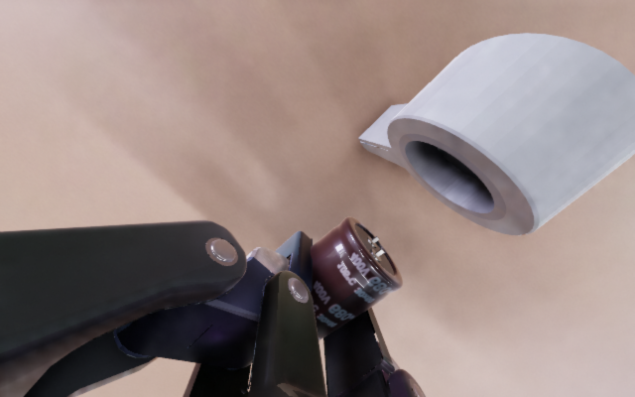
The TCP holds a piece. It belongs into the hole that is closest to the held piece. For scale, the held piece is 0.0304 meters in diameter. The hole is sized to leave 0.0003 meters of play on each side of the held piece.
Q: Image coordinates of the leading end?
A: (380, 243)
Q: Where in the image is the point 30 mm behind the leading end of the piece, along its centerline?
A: (322, 286)
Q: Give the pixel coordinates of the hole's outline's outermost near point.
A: (459, 160)
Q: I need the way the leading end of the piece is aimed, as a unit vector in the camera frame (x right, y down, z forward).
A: [0.71, -0.65, -0.27]
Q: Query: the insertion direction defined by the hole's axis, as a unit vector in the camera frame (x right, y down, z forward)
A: [0.71, -0.69, -0.14]
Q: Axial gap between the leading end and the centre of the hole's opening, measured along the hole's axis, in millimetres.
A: 29.3 mm
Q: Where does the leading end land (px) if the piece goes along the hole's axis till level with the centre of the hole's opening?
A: (444, 188)
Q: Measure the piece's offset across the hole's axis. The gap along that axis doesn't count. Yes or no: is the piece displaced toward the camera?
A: No
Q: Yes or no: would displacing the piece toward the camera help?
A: Yes
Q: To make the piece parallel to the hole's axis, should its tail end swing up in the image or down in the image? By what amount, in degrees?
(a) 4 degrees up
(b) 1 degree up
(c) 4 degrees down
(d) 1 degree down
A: c
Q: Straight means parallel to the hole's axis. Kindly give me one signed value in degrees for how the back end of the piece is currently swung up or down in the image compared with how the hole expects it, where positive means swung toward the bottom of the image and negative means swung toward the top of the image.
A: -4°
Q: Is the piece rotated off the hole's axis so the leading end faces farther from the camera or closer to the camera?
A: Closer
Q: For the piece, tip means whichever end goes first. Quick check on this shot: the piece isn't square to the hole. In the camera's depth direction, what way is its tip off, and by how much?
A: Toward the camera, 7°
